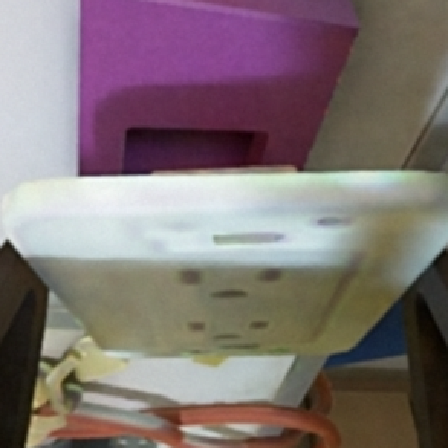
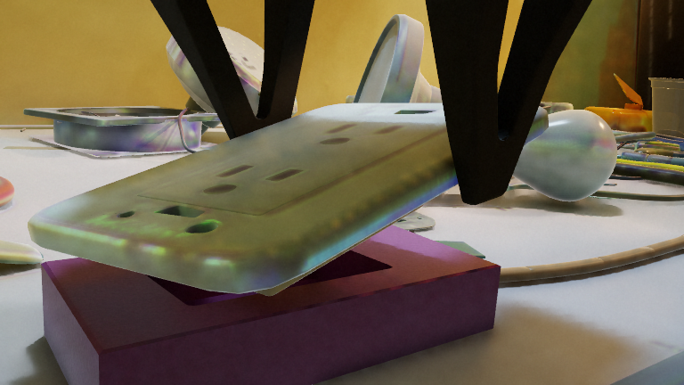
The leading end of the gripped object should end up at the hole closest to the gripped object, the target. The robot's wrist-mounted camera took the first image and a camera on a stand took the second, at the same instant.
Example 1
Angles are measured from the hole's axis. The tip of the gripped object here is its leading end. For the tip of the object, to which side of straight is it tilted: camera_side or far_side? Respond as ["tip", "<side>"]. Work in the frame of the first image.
["tip", "camera_side"]
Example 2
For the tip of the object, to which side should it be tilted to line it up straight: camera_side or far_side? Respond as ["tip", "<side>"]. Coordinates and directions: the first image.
["tip", "far_side"]
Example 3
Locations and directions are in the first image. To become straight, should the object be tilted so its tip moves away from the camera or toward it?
It should be tilted so its tip moves away from the camera.
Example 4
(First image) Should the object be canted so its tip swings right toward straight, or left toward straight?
Left
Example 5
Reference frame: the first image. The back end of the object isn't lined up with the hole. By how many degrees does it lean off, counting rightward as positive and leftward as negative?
-3°
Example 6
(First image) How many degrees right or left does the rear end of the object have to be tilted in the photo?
3° right.
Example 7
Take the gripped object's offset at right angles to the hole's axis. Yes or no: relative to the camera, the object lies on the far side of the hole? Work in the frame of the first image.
No
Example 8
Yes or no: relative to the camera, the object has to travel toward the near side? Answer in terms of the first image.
No
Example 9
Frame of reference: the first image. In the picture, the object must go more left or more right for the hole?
More left
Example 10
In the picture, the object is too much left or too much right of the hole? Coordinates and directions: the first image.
Too much right
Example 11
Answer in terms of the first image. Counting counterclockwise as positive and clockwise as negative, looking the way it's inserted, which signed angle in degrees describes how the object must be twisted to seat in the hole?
-11°
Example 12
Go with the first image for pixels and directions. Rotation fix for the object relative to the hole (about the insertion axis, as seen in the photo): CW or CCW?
CW
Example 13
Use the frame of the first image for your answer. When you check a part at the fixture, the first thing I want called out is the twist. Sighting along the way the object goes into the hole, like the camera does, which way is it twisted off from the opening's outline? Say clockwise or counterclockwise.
counterclockwise
